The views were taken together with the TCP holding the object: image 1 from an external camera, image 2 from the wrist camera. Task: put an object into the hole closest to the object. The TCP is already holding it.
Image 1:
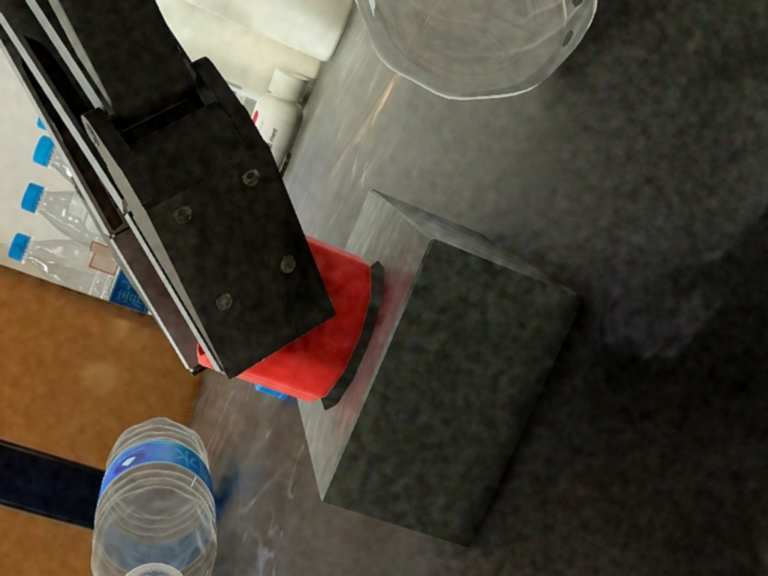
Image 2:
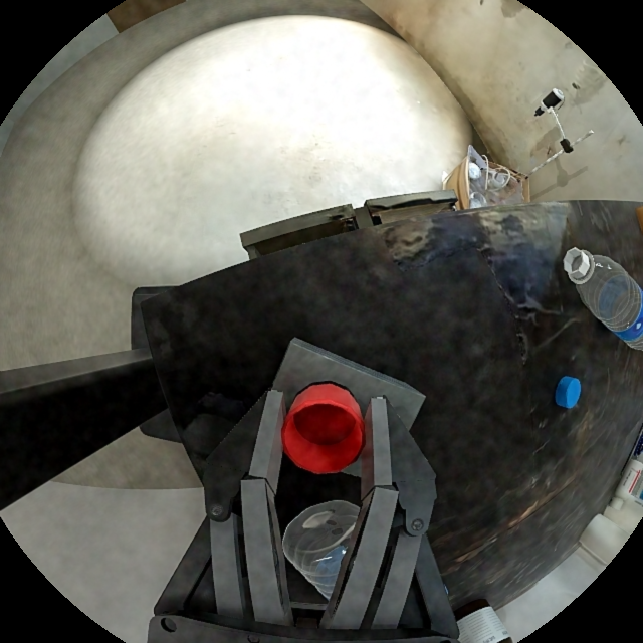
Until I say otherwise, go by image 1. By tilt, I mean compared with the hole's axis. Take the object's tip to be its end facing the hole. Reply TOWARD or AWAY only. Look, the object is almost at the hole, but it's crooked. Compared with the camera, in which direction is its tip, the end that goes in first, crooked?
AWAY
